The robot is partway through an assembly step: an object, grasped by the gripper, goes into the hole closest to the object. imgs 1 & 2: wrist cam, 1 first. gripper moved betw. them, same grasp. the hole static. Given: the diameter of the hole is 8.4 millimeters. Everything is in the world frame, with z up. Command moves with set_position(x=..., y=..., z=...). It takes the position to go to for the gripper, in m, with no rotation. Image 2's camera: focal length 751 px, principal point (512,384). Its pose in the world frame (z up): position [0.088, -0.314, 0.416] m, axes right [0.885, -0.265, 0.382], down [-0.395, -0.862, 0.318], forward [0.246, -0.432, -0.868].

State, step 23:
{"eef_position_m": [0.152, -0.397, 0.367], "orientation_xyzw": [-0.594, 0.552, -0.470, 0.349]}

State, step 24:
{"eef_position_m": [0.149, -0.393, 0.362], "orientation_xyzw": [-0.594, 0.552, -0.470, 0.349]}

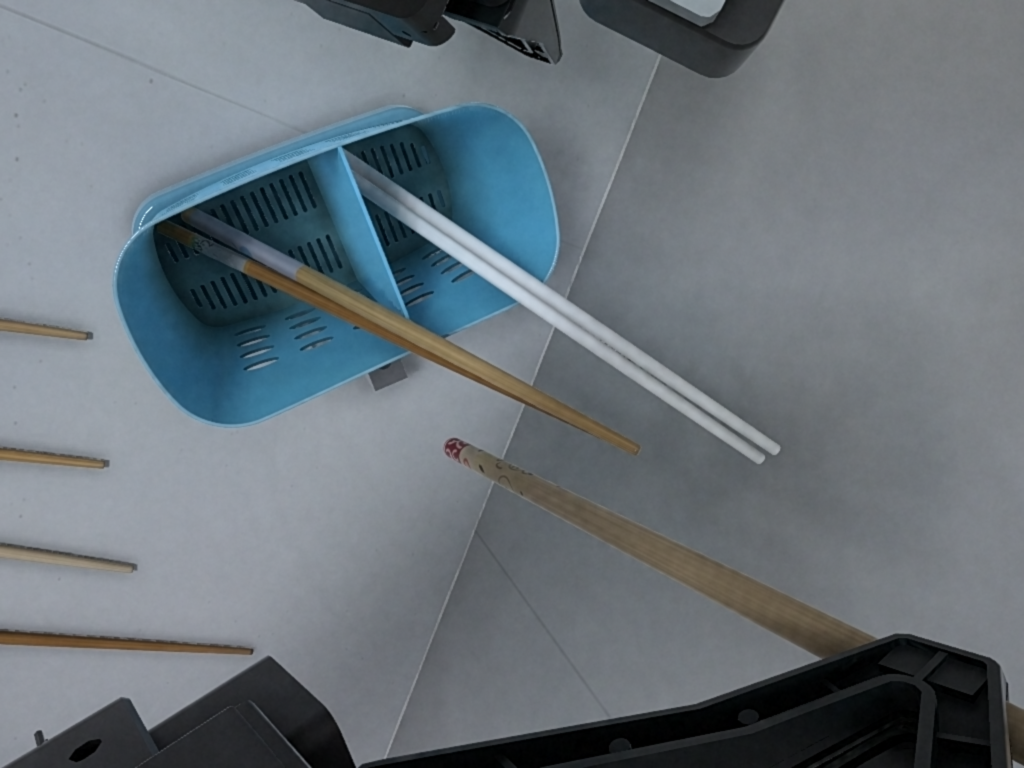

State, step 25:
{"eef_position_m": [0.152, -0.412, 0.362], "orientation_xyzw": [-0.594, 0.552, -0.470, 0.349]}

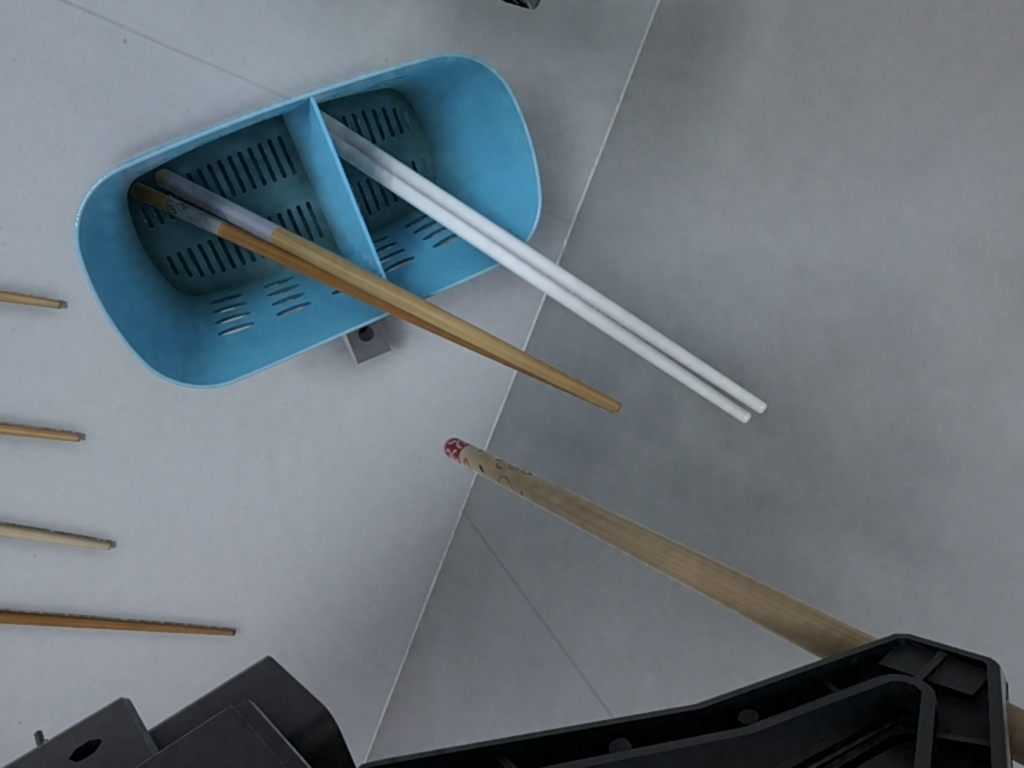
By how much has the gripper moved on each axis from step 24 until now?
[0.003, -0.019, 0.000]
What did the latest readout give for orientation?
[-0.594, 0.552, -0.470, 0.349]
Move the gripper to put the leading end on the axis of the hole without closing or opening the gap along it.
set_position(x=0.155, y=-0.414, z=0.362)
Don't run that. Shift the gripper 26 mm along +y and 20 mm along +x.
set_position(x=0.172, y=-0.386, z=0.362)
